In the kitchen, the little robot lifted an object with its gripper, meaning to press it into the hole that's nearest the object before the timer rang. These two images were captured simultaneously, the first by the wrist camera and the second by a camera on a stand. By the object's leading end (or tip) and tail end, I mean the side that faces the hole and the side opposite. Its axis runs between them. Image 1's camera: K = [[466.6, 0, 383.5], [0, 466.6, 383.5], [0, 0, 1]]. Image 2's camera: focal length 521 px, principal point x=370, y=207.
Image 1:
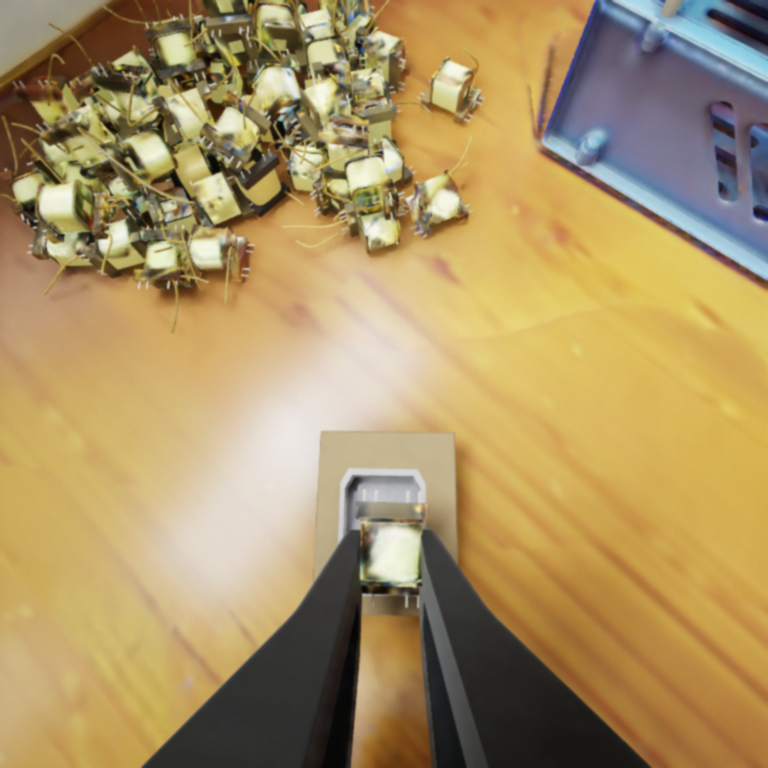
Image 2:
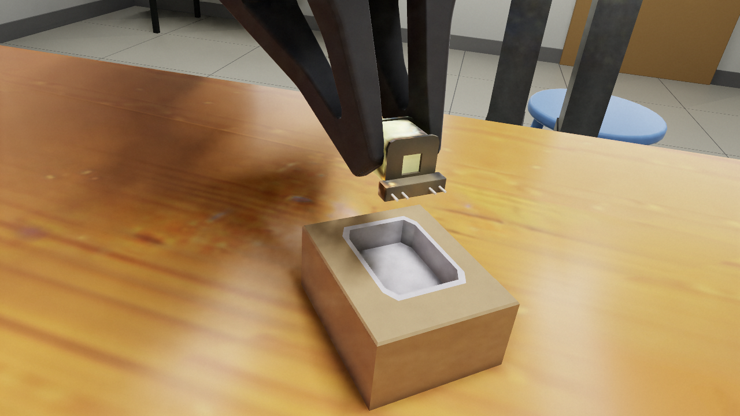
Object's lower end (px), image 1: x=390, y=546
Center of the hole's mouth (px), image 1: x=382, y=530
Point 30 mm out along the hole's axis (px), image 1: x=378, y=534
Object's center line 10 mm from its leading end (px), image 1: x=391, y=549
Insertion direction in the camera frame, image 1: [0.02, 0.27, 0.96]
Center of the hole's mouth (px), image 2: x=401, y=253
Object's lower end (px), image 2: x=396, y=179
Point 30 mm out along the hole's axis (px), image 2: x=414, y=156
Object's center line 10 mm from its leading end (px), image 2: x=400, y=143
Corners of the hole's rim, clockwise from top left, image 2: x=343, y=231, x=409, y=218, x=464, y=277, x=391, y=296
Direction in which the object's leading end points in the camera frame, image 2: [-0.07, 0.86, 0.51]
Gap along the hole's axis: 22.7 mm
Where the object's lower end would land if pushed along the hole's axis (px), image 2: x=388, y=249
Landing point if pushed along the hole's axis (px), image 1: x=391, y=540
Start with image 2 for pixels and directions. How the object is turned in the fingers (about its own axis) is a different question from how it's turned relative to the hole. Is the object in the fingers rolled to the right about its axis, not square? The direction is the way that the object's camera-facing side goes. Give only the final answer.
No
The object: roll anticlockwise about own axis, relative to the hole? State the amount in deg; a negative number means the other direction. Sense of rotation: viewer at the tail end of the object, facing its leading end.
-0.8
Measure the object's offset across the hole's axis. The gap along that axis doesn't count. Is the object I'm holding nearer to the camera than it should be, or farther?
It's farther than it should be.
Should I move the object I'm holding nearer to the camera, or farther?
I should move it nearer.
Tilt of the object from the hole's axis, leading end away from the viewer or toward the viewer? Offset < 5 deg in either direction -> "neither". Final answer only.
neither
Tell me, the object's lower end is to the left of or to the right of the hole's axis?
Left
